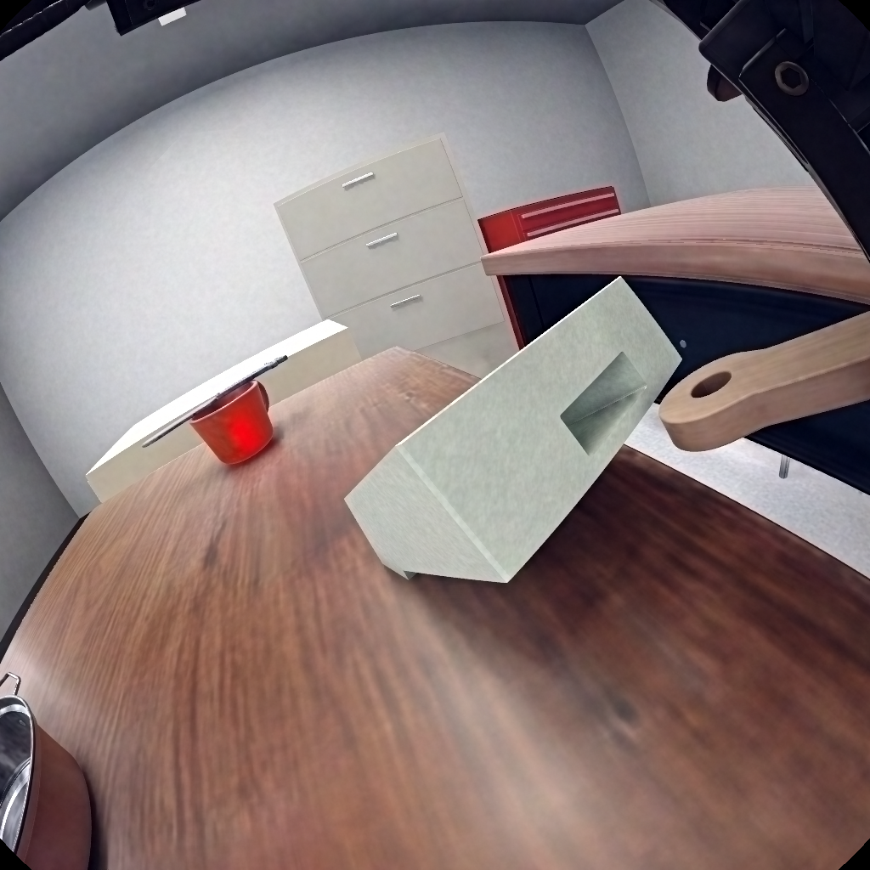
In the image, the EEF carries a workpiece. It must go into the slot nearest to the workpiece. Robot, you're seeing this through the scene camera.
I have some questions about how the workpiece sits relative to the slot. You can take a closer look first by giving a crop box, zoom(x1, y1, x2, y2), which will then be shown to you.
zoom(380, 110, 870, 600)
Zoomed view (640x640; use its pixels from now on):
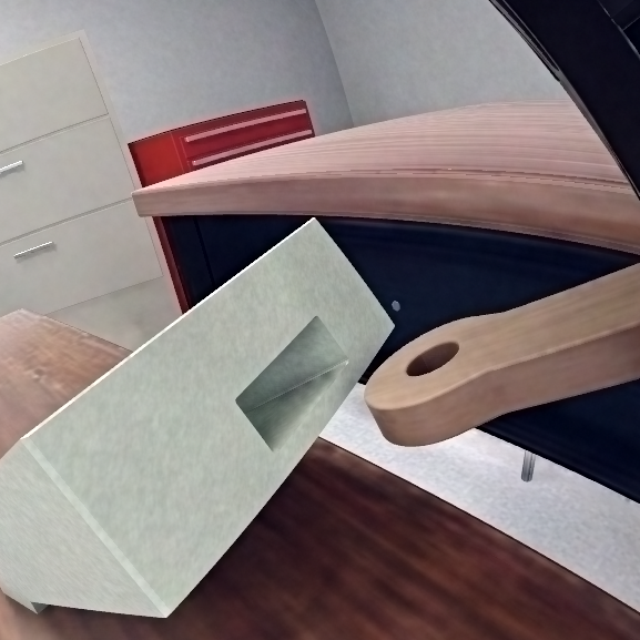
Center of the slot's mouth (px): (299, 378)
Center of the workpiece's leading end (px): (377, 396)
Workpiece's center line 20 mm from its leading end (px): (482, 365)
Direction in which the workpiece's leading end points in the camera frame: [-0.40, 0.18, 0.90]
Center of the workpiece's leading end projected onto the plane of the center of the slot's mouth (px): (353, 406)
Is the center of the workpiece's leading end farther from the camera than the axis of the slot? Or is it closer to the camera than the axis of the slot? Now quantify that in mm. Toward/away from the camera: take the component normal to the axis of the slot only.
10 mm farther
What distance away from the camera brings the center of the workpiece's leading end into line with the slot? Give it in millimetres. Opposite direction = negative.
-10
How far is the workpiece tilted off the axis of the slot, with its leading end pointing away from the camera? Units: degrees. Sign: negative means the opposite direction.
-2
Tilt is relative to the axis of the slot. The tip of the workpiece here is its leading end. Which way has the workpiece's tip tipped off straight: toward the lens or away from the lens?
Toward the lens, by 2°.
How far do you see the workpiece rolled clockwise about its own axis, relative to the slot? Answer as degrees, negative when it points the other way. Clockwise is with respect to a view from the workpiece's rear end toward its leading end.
0
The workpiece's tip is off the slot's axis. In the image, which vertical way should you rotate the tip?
Down
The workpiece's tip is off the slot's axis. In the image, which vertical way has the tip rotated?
Up
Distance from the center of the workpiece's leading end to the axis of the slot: 13 mm
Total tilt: 7 deg
